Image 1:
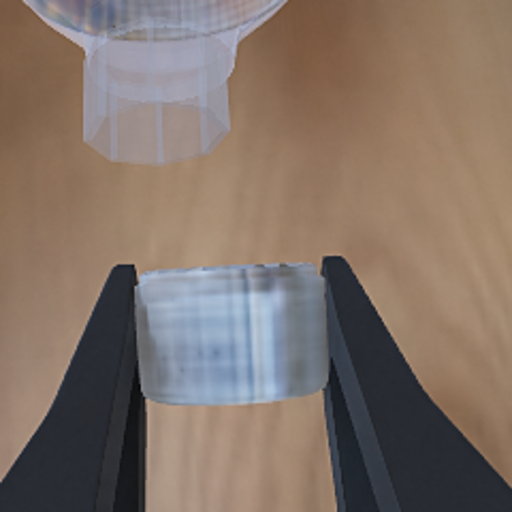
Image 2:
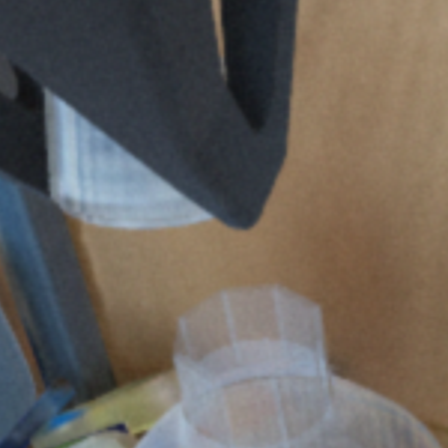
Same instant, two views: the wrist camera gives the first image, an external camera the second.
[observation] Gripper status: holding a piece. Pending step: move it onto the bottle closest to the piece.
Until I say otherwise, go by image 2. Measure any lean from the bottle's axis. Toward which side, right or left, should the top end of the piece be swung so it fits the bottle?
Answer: left
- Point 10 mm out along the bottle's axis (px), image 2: (236,279)
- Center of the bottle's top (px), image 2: (247,330)
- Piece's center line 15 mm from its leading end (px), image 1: (233,366)
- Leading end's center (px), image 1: (228,267)
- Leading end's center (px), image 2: (152,200)
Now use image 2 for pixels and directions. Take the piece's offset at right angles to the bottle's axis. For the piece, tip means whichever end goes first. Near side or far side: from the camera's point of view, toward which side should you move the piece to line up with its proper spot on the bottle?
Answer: Near side
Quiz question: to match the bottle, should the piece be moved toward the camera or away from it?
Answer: Toward it
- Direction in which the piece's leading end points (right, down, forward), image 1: [-0.05, -1.00, 0.00]
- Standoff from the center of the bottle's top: 24 mm
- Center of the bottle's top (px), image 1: (156,135)
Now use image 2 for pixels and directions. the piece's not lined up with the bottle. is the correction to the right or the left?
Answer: to the right
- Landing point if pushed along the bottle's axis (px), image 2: (183,326)
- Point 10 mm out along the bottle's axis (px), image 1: (158,191)
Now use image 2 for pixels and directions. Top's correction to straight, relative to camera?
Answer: 13.2° toward the camera.
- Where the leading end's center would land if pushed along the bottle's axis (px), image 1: (218,126)
